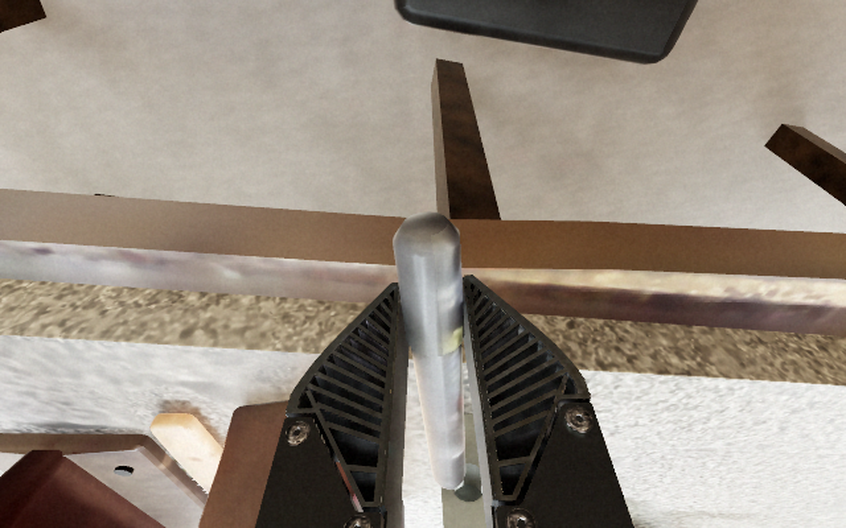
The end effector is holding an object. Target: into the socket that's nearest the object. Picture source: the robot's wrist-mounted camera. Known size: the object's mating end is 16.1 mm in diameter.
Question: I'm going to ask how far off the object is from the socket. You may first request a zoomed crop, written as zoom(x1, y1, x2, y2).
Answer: zoom(400, 388, 540, 528)
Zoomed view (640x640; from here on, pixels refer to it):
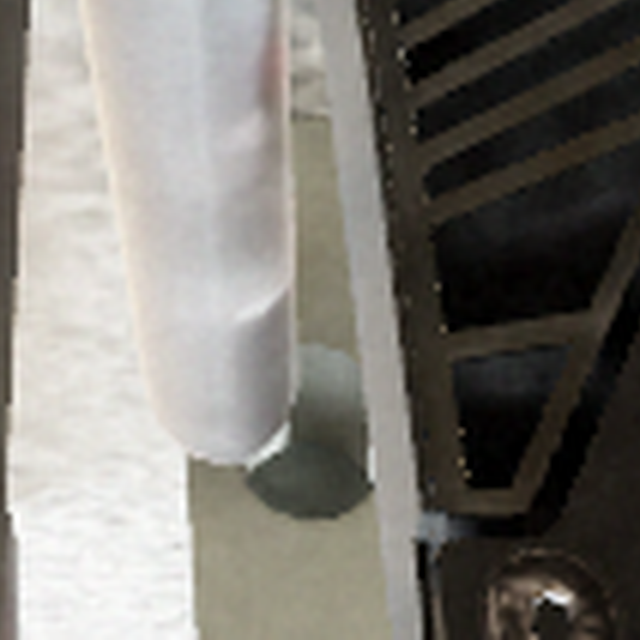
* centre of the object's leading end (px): (222, 393)
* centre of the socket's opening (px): (308, 429)
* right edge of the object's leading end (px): (293, 389)
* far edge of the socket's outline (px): (300, 342)
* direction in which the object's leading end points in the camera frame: [0.09, 0.78, 0.62]
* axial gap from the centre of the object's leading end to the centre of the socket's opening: 11.9 mm
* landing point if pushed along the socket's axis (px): (227, 434)
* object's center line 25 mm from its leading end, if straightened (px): (211, 293)
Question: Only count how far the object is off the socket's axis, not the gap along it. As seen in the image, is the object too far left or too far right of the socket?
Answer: Too far left
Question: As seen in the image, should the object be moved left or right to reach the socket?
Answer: Right
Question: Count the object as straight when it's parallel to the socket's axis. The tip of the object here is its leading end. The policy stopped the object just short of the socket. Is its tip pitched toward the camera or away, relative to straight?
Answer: Its tip is pitched toward the camera.
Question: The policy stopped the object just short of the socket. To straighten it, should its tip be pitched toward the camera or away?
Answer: Its tip should be pitched away from the camera.
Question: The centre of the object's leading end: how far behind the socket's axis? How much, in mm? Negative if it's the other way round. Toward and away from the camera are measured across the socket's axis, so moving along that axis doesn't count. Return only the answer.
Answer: -0.2
